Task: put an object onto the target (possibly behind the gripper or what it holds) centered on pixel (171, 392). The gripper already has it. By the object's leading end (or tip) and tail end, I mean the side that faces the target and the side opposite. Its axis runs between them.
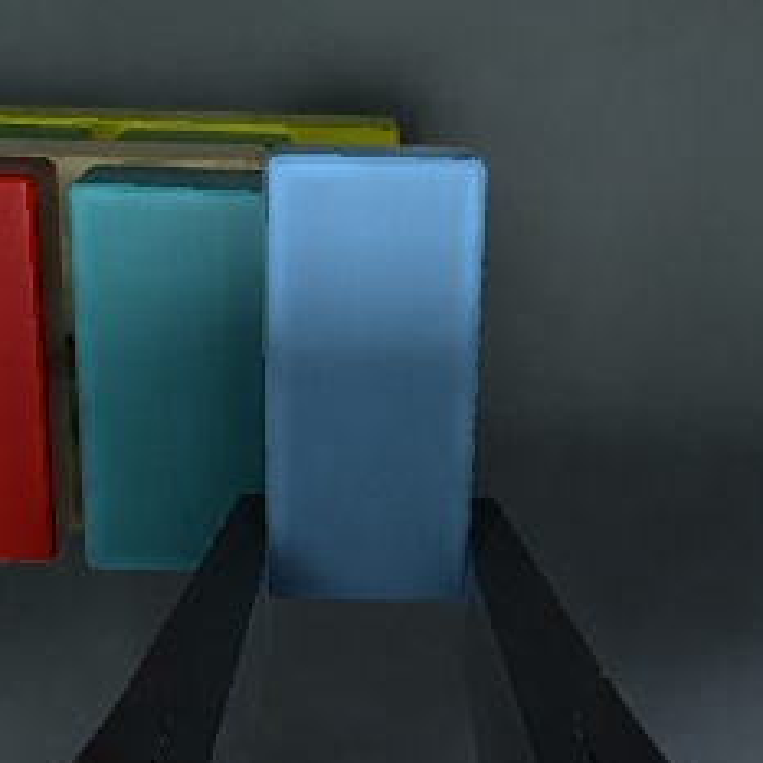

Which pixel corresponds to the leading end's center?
[368, 362]
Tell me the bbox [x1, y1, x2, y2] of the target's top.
[62, 180, 272, 578]
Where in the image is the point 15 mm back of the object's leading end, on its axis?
[370, 391]
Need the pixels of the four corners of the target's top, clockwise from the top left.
[62, 180], [272, 188], [267, 578], [83, 572]
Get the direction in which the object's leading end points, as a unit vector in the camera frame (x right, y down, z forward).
[0.00, -0.33, 0.94]
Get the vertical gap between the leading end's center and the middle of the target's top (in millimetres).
2.9 mm
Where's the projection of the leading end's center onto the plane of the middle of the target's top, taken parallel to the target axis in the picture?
[367, 355]
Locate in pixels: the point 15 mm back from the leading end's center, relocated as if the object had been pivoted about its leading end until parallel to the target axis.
[370, 400]
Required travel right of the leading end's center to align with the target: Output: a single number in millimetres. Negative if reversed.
-25.3
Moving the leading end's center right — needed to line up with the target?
no
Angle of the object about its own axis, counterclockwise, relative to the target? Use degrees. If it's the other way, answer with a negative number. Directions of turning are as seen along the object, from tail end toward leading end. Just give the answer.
1
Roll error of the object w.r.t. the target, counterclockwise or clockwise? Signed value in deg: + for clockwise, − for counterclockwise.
-1
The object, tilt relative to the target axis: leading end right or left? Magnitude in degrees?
right, 1°
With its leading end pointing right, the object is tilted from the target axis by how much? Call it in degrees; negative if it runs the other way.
1
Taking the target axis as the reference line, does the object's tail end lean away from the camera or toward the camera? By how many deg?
toward, 4°
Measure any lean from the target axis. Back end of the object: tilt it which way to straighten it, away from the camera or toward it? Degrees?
Away from the camera, 4°
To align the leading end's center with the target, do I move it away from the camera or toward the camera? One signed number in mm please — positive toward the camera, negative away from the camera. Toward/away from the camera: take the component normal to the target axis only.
-9.8
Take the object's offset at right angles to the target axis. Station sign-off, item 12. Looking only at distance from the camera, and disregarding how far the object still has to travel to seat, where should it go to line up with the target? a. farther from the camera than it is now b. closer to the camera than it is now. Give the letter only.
a
